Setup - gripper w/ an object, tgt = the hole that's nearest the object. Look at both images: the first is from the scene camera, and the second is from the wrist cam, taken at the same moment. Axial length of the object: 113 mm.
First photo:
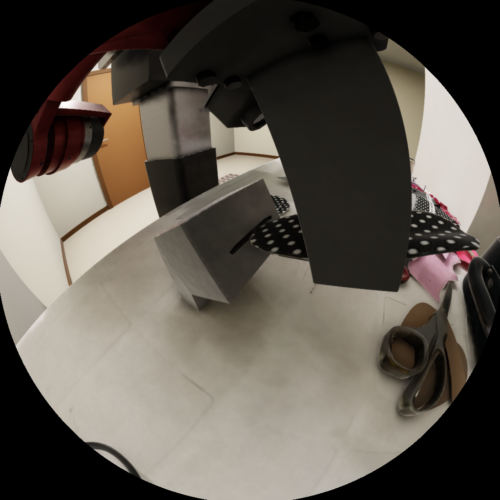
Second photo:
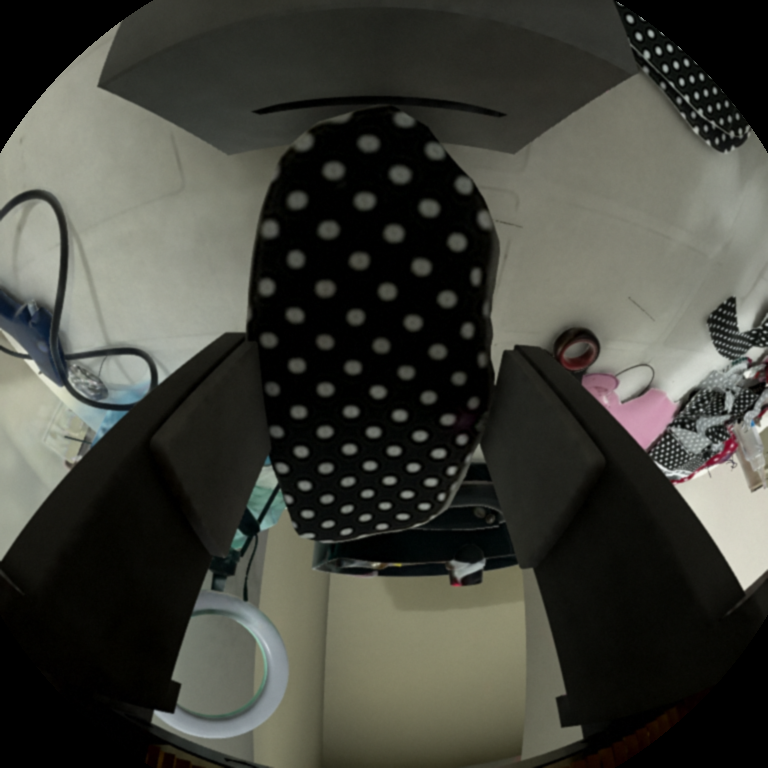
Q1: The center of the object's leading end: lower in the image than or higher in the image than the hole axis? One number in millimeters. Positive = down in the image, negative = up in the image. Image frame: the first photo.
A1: 0.0

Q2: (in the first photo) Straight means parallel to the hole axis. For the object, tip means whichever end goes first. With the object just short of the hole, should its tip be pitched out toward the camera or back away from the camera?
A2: Back away from the camera

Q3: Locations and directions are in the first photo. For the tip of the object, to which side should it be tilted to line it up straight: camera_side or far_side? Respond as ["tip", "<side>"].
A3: ["tip", "far_side"]

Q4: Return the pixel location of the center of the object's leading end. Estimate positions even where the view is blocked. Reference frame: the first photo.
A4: (255, 231)

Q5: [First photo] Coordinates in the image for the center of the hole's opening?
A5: (253, 231)

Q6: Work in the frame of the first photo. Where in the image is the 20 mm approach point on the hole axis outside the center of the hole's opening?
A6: (282, 226)

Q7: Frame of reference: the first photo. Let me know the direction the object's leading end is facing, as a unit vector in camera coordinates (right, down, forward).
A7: [-0.77, -0.02, 0.63]

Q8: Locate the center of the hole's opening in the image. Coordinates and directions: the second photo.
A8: (379, 100)

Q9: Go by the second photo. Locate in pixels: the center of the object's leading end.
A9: (378, 105)

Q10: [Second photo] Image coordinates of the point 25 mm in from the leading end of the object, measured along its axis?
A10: (374, 233)

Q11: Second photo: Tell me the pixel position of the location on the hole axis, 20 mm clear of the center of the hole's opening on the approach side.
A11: (377, 198)

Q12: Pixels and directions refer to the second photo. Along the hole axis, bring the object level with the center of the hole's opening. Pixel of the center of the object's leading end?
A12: (378, 100)

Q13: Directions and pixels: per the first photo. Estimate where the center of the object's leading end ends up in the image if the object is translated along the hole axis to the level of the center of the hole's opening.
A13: (253, 231)
